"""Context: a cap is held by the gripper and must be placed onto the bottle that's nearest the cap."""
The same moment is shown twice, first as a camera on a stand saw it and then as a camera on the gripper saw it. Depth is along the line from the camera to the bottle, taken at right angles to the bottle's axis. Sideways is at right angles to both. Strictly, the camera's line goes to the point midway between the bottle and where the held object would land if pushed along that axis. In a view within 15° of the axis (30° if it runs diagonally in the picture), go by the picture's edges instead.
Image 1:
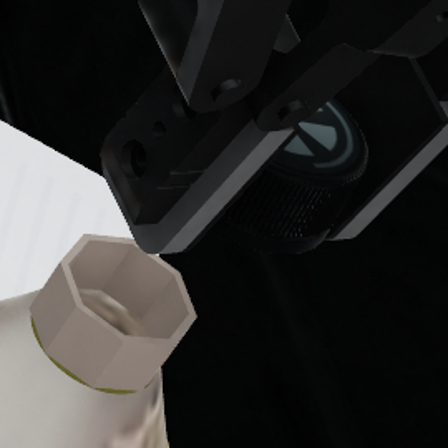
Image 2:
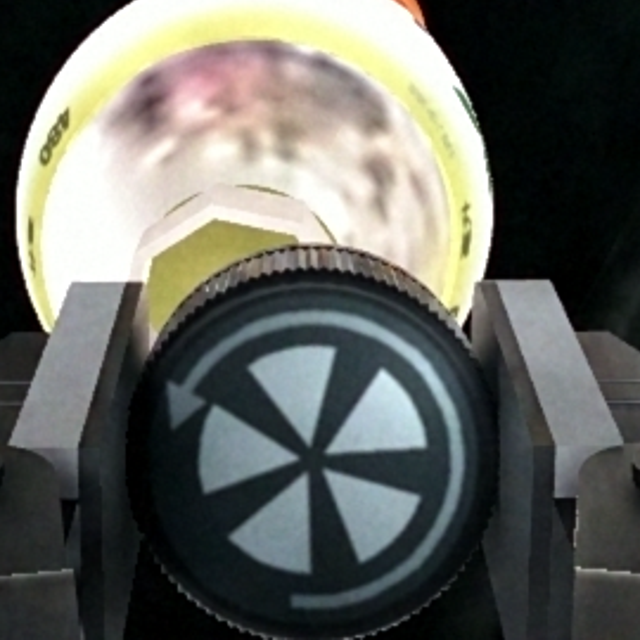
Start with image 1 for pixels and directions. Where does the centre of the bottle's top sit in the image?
(129, 288)

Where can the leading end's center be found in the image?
(242, 189)

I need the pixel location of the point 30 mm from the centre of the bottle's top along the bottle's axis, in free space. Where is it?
(210, 171)

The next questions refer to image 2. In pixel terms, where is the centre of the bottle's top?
(234, 321)

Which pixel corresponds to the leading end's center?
(311, 414)

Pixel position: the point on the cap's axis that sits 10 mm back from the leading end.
(312, 440)

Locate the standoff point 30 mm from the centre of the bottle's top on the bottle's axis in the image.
(216, 412)

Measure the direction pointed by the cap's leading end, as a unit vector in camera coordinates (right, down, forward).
[-0.01, -0.02, 1.00]

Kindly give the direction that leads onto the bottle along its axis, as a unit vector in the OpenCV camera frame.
[0.00, -0.12, 0.99]

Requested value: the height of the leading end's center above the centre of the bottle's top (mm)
26.3

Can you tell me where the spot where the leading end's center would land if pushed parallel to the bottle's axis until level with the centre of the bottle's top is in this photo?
(313, 335)

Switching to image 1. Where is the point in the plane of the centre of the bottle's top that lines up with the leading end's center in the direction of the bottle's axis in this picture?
(171, 291)

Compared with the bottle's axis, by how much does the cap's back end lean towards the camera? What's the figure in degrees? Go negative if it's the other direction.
-4

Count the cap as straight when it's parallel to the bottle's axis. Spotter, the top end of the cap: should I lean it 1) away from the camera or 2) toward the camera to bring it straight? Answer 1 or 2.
2

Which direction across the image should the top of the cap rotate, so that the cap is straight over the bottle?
Right

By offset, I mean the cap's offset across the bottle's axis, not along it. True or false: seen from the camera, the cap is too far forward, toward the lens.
False

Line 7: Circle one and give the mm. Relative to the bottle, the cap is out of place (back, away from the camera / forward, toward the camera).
Back, away from the camera, 6.0 mm

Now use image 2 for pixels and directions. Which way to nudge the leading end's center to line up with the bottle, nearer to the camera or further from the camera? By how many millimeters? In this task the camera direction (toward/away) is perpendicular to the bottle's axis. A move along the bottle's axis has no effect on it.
0.5 mm nearer
